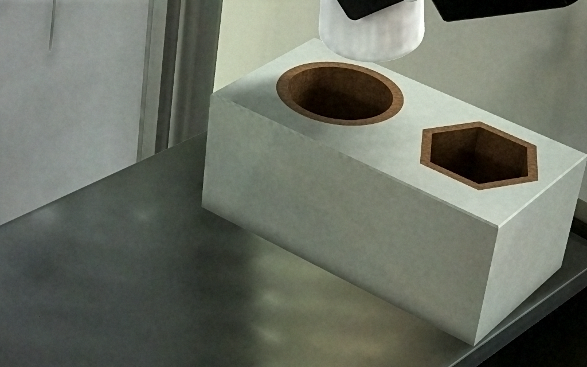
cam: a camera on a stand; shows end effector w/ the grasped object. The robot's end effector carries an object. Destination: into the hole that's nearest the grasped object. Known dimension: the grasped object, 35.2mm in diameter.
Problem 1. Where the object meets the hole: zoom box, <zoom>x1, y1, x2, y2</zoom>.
<zoom>200, 0, 500, 300</zoom>
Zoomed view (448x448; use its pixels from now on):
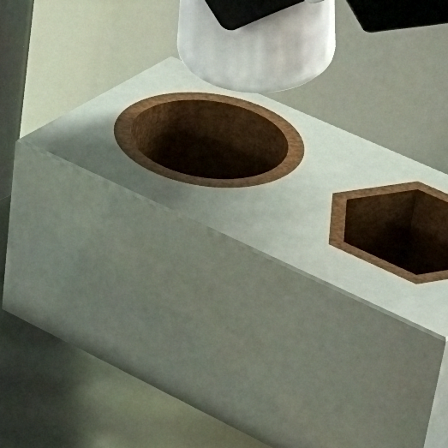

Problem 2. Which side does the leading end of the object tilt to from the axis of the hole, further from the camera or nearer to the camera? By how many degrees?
further, 6°

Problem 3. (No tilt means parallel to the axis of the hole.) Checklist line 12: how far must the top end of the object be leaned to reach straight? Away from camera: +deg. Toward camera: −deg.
6°

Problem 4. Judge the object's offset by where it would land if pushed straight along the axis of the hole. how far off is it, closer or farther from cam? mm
farther, 2 mm

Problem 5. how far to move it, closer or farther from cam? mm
closer, 2 mm

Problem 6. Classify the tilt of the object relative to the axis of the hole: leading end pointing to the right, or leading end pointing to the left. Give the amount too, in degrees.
right, 6°

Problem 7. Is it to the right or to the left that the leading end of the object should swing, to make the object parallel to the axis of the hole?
left

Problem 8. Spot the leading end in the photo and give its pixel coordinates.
[255, 53]

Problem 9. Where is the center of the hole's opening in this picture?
[209, 138]

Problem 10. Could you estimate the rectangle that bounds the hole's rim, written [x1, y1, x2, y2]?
[130, 99, 288, 179]

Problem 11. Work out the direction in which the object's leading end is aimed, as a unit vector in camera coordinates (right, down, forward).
[0.01, 0.78, 0.62]

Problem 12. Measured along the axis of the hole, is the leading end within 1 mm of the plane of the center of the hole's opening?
no

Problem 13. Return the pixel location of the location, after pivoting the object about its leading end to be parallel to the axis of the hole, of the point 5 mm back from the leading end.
[258, 33]

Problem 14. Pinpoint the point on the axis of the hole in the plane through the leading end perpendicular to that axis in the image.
[220, 52]

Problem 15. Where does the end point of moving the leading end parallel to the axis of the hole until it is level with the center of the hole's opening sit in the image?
[243, 139]
